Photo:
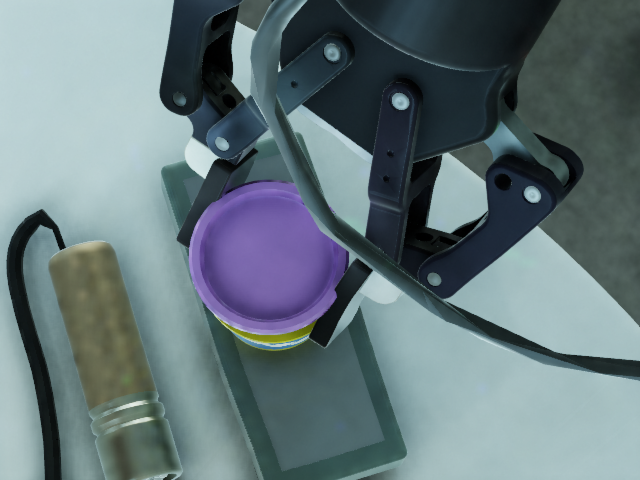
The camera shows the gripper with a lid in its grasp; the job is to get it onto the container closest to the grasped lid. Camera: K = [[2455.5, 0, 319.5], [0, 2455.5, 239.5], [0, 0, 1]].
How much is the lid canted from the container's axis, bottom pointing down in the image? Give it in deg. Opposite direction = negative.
-3
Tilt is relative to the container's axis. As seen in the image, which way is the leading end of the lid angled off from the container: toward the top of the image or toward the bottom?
top
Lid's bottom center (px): (269, 258)
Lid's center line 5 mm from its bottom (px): (269, 255)
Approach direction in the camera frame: [-0.02, 0.24, 0.97]
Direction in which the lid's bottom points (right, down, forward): [-0.02, 0.20, 0.98]
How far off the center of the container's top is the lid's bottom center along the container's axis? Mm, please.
Hard to tell from nearly end-on: probably 0 to 65 mm. A side view would help.
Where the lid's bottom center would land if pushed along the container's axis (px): (269, 272)
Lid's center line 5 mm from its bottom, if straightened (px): (269, 254)
